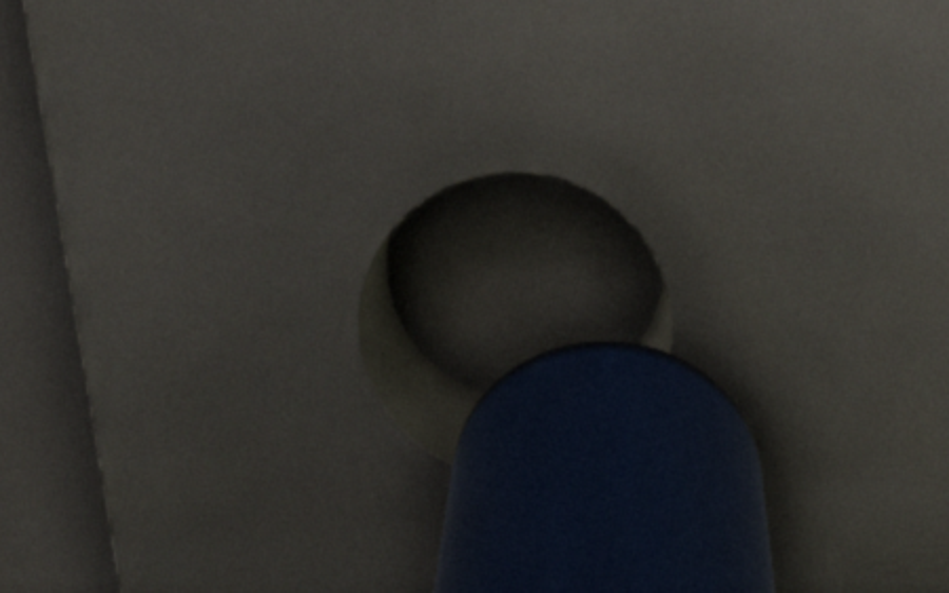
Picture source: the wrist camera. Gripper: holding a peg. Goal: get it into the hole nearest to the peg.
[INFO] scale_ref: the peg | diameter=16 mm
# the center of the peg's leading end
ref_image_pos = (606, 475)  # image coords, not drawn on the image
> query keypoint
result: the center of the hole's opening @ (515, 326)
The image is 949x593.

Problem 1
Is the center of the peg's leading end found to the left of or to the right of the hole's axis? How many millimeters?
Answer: 5.4 mm right

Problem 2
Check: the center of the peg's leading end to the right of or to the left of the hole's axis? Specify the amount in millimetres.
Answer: 5.4 mm right

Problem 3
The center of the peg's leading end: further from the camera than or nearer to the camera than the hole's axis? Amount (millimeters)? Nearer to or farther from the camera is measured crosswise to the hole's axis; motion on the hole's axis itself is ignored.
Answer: 6.1 mm further

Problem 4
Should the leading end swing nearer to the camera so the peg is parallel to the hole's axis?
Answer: No

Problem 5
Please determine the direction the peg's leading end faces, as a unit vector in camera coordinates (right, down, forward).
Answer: [0.03, -0.28, 0.96]

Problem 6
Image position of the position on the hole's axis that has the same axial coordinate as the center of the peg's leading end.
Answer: (510, 354)

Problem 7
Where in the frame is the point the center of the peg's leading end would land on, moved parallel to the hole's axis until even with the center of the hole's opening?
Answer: (606, 443)

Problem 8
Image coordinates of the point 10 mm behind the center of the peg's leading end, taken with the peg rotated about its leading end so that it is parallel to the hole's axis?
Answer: (606, 551)
